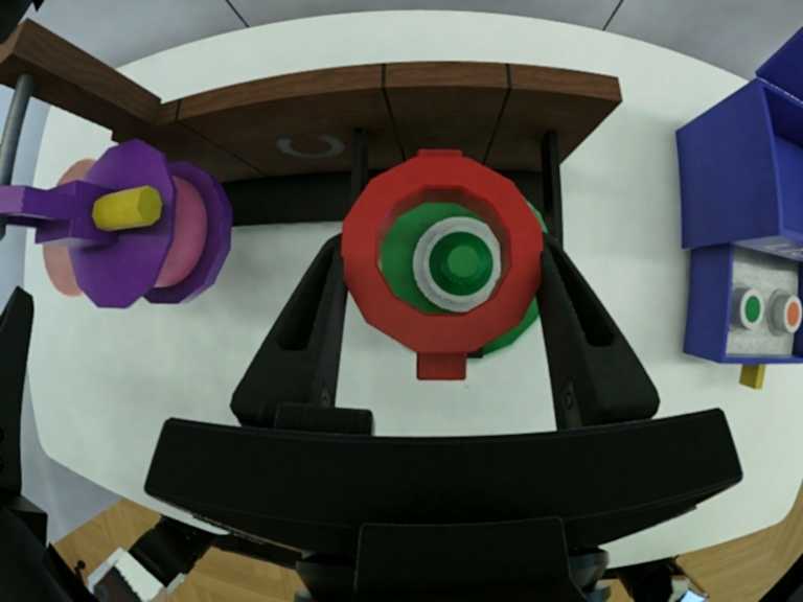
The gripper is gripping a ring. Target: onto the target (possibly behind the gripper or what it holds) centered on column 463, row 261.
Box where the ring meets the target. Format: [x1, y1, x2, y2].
[270, 70, 610, 410]
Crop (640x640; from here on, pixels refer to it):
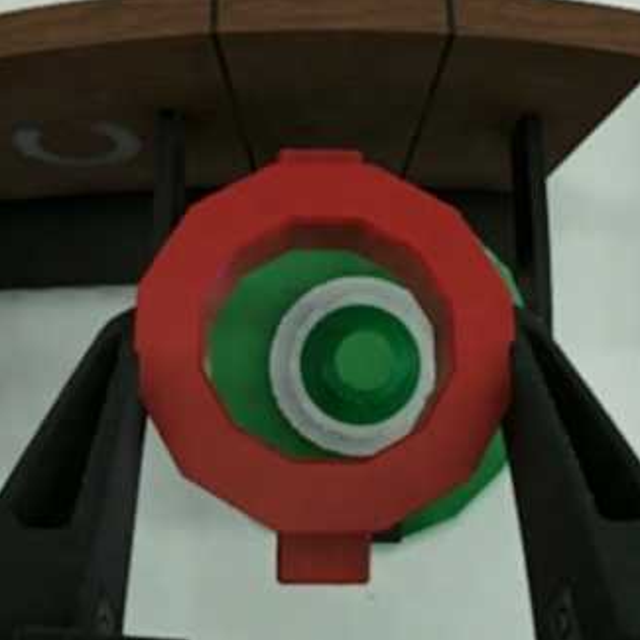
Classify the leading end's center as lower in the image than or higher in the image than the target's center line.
Lower
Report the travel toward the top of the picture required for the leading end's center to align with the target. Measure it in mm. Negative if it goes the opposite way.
1.9
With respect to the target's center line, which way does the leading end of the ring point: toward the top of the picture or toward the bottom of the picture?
Down
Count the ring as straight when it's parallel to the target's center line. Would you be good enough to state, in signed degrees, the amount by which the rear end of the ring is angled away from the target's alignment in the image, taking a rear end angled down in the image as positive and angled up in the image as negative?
-10°
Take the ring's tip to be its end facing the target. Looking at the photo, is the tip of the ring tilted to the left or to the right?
To the left.
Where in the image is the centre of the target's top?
(365, 360)
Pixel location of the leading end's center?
(322, 355)
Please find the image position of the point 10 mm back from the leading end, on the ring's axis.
(326, 340)
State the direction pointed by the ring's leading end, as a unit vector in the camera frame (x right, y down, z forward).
[0.04, 0.13, 0.99]
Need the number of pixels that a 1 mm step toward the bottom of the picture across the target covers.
4.2
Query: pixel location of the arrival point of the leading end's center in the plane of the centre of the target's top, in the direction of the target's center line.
(321, 368)
